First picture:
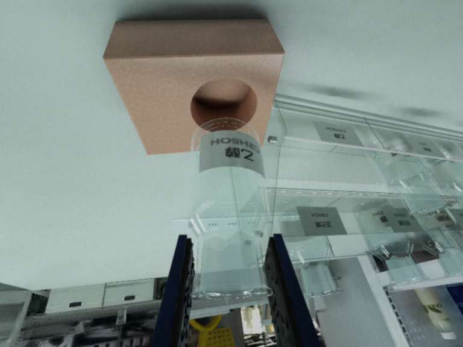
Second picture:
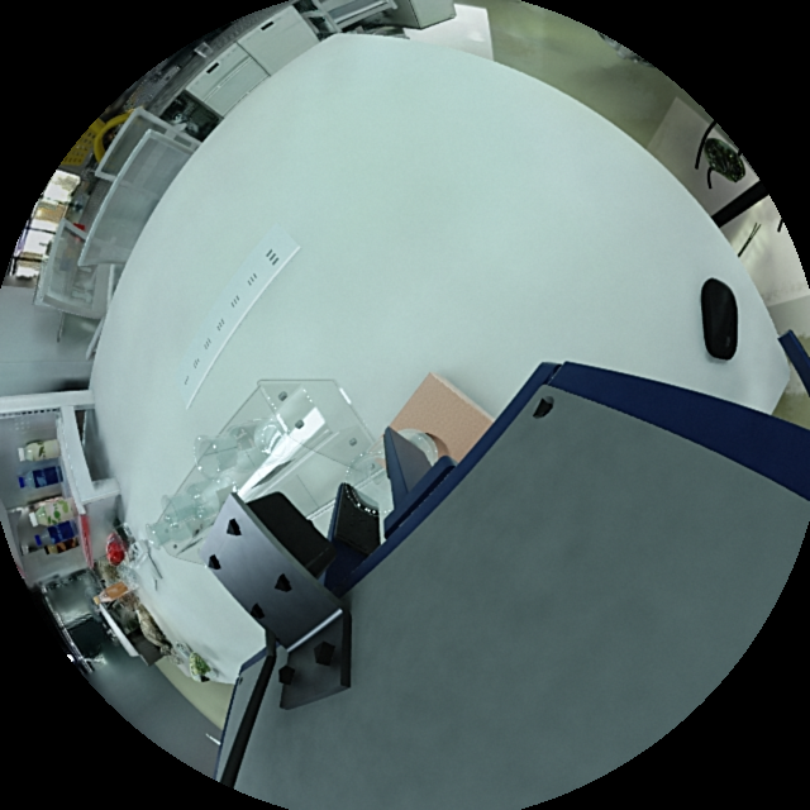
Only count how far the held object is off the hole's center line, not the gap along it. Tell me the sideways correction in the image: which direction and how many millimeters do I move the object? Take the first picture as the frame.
Right, 2.6 mm
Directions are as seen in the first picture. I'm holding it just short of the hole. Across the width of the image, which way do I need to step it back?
To the right.
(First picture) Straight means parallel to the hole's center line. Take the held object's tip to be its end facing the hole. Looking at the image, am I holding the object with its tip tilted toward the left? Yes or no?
No
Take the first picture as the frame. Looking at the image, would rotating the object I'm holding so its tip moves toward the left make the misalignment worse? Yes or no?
No
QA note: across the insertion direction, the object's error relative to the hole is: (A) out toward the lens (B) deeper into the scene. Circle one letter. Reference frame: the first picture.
B
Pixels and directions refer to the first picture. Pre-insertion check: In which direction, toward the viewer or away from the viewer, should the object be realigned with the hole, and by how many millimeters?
Toward the viewer, 9.5 mm
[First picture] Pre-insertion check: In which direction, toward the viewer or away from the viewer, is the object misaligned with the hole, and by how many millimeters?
Away from the viewer, 9.5 mm
